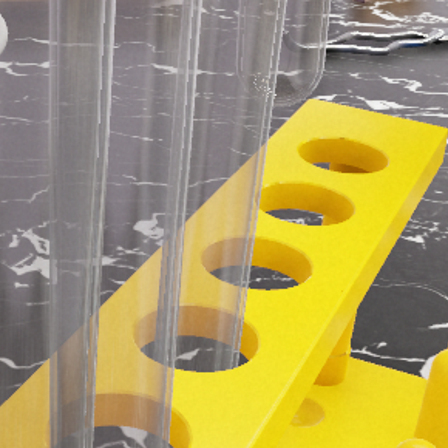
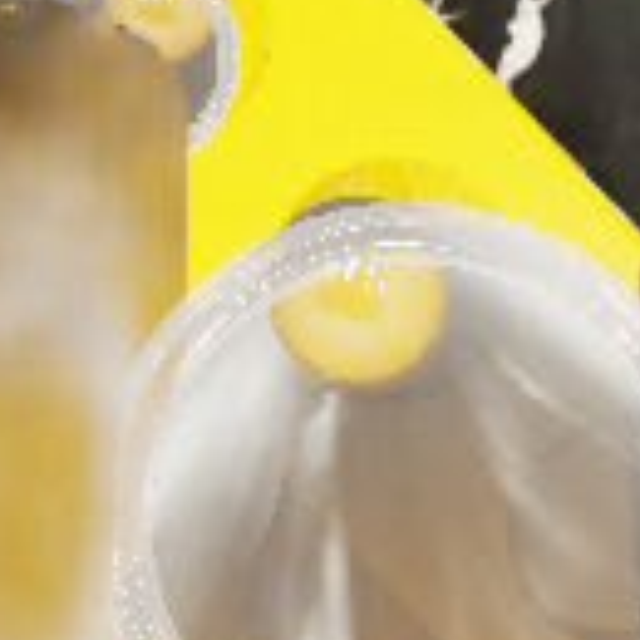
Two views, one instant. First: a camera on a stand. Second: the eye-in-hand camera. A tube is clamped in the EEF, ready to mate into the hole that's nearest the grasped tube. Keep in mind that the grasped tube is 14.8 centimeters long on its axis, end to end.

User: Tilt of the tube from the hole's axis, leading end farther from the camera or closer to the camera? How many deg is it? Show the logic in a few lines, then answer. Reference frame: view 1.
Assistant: If it were straight, the tube would be seen about 71° from end-on
It's seen about 66° from end-on
Its tail end leans 71 - 66 = 5° closer to the camera, so its leading end points farther from the camera
So: farther, 5 degrees
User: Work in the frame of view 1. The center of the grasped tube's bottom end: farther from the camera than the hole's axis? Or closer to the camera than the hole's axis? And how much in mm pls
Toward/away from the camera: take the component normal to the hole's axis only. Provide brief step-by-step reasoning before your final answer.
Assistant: Leading end at (276, 103), hole at (256, 261)
Gap along the axis ≈ 34.5 mm
Pushed straight in, it lands at (253, 275)
Its miss has a component of 14.2 px closer to the camera
Scale that way ≈ 2.4 px/mm
Offset = 14.2 / 2.4 = 5.9 mm
So: closer, 5.9 mm
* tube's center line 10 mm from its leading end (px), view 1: (281, 48)
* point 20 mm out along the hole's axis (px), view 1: (269, 167)
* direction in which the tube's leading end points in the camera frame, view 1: [-0.03, 0.79, 0.61]
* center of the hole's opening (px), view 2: (391, 280)
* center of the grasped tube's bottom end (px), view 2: (355, 292)
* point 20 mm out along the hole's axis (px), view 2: (406, 309)
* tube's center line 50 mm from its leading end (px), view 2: (363, 324)
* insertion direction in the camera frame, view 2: [0.01, -0.13, 0.99]
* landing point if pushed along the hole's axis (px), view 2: (337, 245)
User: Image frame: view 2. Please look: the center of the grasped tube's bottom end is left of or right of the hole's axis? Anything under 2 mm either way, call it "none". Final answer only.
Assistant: left
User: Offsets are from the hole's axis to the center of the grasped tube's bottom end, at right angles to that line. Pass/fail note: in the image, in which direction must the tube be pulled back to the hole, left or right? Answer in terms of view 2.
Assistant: Right
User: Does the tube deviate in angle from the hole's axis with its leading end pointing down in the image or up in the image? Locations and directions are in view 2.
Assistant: down
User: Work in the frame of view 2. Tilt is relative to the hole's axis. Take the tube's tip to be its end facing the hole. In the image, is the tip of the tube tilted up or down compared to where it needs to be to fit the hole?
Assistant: down
